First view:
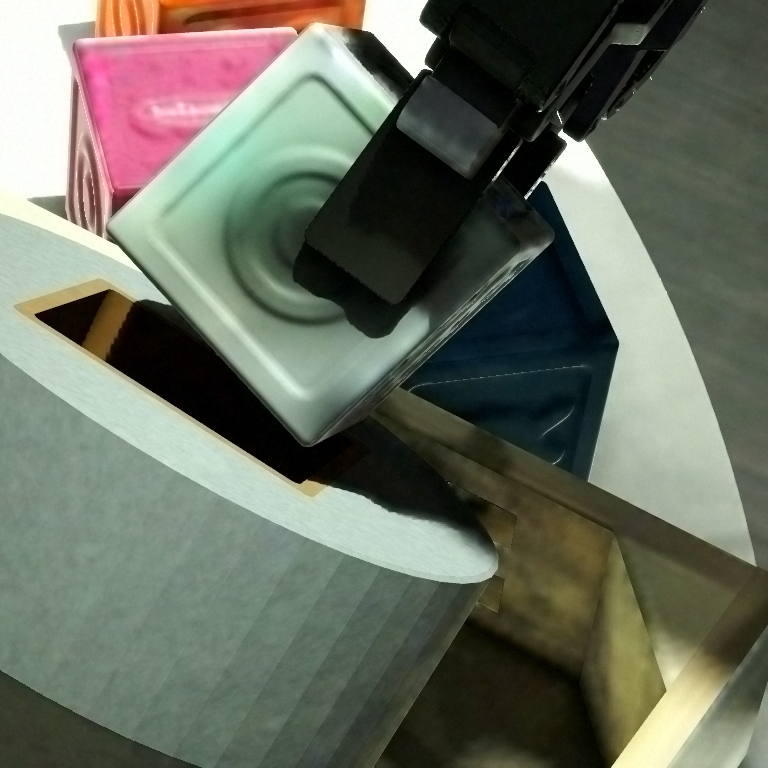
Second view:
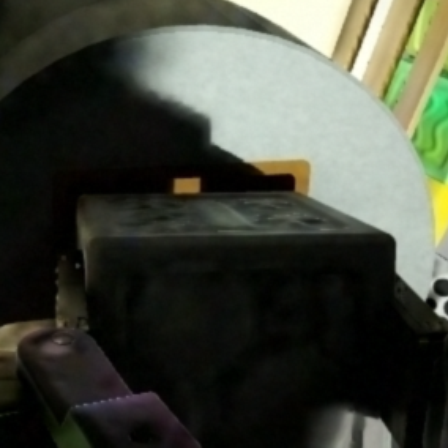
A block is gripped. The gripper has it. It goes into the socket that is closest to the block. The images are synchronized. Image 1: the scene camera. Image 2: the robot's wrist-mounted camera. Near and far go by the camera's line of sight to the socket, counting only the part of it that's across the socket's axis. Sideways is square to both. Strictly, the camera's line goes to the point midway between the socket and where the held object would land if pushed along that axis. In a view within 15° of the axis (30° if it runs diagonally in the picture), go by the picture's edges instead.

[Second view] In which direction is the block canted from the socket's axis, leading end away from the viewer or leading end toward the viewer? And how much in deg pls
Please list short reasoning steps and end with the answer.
If it were straight, the block would be seen about 33° from end-on
It's seen about 19° from end-on
Its back end leans 33 - 19 = 14° toward the viewer, so its leading end points away from the viewer
Answer: 14° away
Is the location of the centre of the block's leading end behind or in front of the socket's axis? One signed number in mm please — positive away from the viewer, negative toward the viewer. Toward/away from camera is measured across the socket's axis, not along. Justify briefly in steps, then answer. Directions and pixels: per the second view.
The second view: leading end at (188, 303), socket at (178, 281)
The first view: leading end at (234, 330), socket at (200, 381)
Let g be the gap along the axis, d the offset away from the second view's camera, and s the offset to the right in the second view
s ≈ 0.4 mm
In the second view it looks 5.7 mm out along the axis: 0.52 g + 0.85 d = 5.7
In the first view it looks 11.5 mm out along the axis: 0.98 g - 0.04 d - 0.21 s = 11.5
Solving: g = 11.8 mm, d = -0.5 mm
Answer: -0.5
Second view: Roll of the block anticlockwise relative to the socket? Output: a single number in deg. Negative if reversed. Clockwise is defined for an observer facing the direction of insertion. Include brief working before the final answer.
Across its leading end, its midline runs from (77, 305) to (299, 302)
Matched to the socket, that would run from (77, 308) to (299, 299)
So it's rolled about 1° clockwise
Answer: -1
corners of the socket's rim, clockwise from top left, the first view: (31, 314), (111, 288), (354, 442), (298, 485)
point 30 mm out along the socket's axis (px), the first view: (281, 245)
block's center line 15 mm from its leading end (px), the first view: (291, 275)
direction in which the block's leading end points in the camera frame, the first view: [-0.72, 0.67, 0.18]
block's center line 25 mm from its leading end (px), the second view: (208, 337)
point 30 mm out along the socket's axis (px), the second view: (203, 349)
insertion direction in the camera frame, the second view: [-0.02, -0.36, 0.93]
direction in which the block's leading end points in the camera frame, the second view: [0.01, -0.11, 0.99]
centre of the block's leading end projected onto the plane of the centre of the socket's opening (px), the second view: (179, 279)
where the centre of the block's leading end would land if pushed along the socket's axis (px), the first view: (202, 383)
